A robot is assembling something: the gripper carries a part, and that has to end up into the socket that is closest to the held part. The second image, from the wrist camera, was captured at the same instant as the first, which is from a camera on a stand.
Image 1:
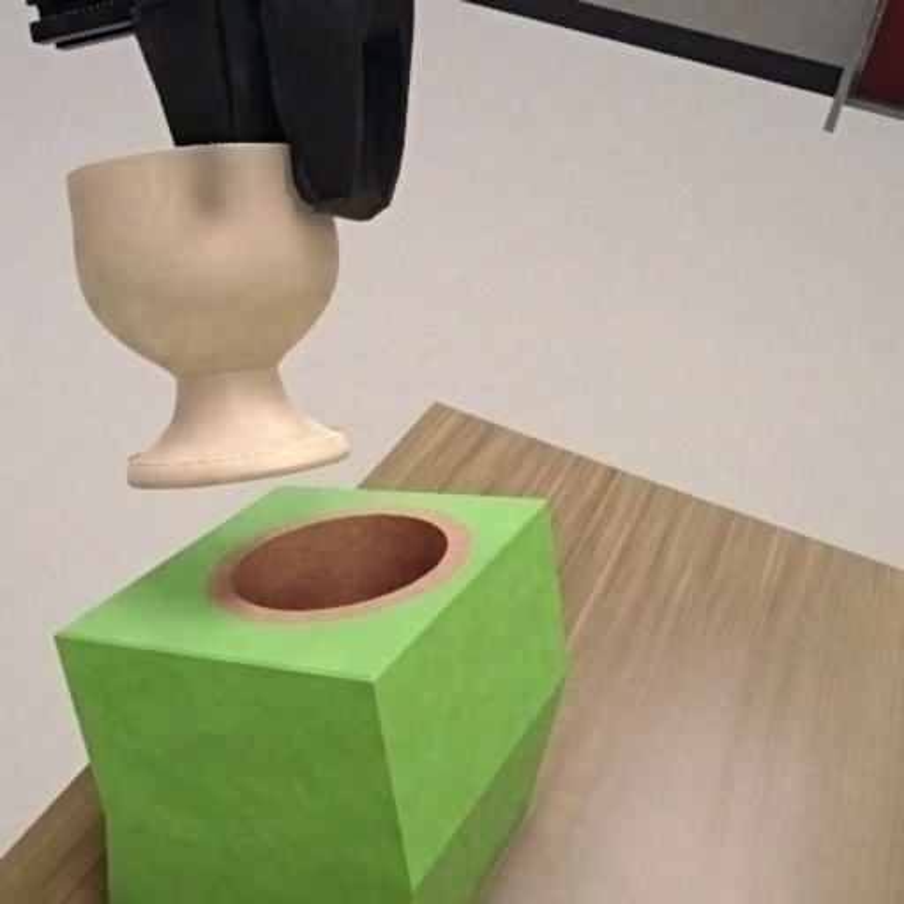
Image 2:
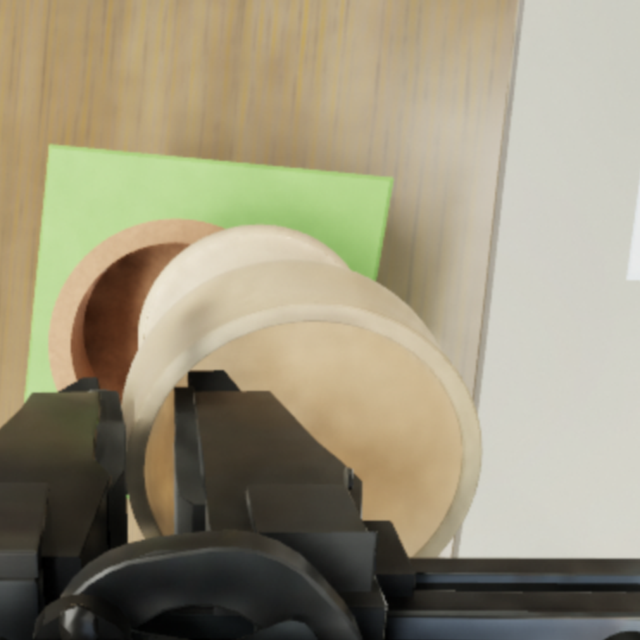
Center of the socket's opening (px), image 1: (339, 558)
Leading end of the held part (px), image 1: (241, 468)
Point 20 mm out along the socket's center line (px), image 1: (321, 463)
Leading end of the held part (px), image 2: (251, 336)
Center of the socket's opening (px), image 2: (172, 346)
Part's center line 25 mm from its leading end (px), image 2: (268, 385)
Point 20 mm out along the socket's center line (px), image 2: (171, 361)
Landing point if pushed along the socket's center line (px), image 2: (244, 323)
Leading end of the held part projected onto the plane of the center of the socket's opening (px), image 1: (262, 567)
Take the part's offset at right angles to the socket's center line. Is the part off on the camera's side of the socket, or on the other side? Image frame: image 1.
the other side
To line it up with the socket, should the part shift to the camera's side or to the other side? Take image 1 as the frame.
the camera's side
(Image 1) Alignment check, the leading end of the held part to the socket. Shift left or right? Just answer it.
Right
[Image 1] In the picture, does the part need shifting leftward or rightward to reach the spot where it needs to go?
It needs shifting rightward.
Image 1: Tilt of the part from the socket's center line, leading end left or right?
Left
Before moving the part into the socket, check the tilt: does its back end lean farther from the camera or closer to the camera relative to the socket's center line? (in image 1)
Farther
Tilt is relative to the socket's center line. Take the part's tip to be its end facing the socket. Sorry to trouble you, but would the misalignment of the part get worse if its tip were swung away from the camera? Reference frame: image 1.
No
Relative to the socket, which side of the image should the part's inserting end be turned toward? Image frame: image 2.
Right
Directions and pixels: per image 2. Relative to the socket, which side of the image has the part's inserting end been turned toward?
Left
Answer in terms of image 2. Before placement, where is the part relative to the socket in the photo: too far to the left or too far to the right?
It's too far to the right.
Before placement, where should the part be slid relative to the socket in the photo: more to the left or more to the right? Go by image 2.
It should be slid more to the left.
